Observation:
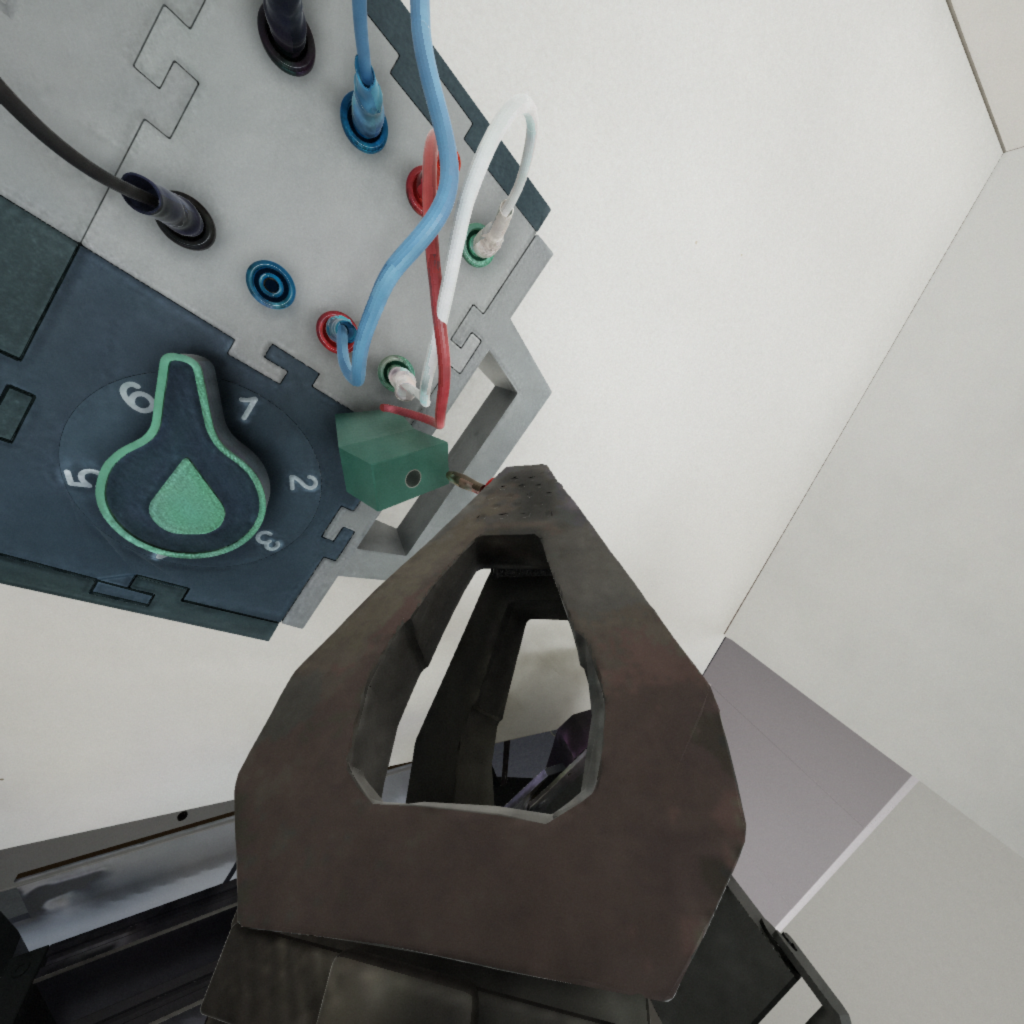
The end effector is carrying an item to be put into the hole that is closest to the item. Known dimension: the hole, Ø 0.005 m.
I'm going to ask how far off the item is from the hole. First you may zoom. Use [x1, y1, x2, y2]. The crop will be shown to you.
[380, 410, 500, 530]
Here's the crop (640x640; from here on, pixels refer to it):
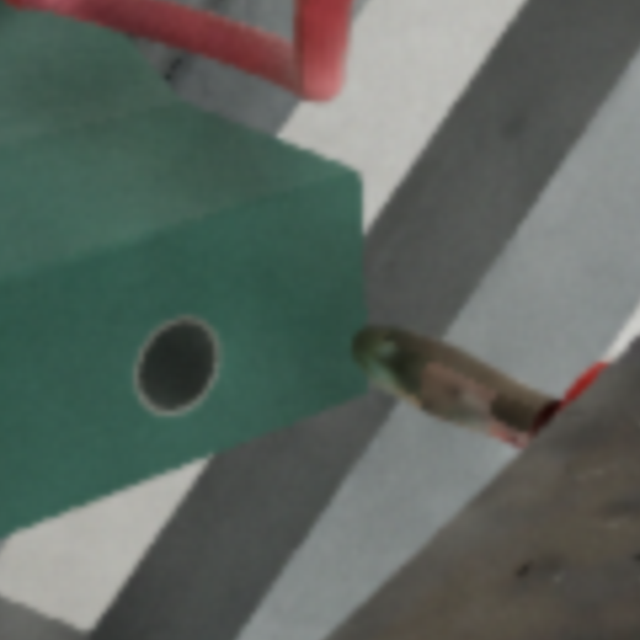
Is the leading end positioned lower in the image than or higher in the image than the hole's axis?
higher
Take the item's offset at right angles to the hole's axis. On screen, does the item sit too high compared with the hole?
Yes
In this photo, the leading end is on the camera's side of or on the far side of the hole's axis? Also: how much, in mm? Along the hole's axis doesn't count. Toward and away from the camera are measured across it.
far side, 9.8 mm
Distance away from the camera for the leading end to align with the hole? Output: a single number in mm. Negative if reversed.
-9.8
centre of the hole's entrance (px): [178, 366]
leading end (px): [366, 345]
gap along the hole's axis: 2.4 mm
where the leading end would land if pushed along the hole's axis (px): [338, 332]
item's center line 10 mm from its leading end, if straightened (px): [489, 402]
